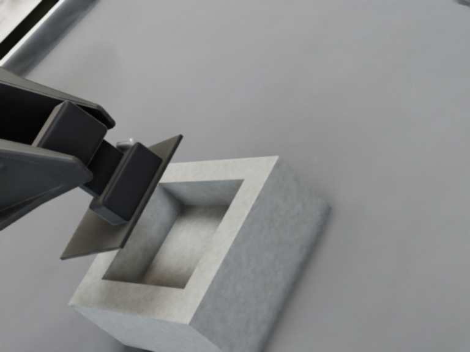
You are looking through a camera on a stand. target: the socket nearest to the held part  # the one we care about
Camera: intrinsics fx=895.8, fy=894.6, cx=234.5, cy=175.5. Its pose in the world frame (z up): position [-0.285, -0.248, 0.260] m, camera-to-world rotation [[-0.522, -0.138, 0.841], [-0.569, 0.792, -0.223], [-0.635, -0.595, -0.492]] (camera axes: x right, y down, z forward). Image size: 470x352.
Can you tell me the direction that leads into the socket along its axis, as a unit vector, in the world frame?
[0.00, 0.00, -1.00]

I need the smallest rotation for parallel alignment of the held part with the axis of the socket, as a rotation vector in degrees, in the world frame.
[4, -9, 0]

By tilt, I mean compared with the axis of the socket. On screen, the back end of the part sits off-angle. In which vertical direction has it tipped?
Down

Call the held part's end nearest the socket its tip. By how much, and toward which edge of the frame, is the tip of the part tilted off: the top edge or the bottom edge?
5° toward the top edge

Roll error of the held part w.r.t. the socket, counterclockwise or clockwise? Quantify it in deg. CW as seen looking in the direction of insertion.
Counterclockwise, 2°

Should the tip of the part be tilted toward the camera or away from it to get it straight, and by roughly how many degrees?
Away from the camera, 8°

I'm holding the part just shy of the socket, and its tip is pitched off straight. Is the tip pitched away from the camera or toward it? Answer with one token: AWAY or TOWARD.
TOWARD

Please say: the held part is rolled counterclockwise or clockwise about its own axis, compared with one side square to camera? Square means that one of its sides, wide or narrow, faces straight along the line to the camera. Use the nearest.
Counterclockwise

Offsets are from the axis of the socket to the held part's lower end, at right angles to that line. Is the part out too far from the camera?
No

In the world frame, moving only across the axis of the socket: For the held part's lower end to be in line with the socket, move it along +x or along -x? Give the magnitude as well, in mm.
+x, 3.6 mm

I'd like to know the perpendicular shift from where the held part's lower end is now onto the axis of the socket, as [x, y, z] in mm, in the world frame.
[3.6, -4.8, 0.0]
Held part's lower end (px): [120, 201]
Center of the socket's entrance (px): [170, 231]
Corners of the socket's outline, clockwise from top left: [158, 182], [244, 179], [184, 289], [101, 279]
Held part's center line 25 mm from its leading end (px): [77, 171]
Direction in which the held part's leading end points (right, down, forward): [0.75, 0.55, 0.37]
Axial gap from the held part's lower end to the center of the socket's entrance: 33.2 mm
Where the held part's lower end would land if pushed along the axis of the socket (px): [168, 240]
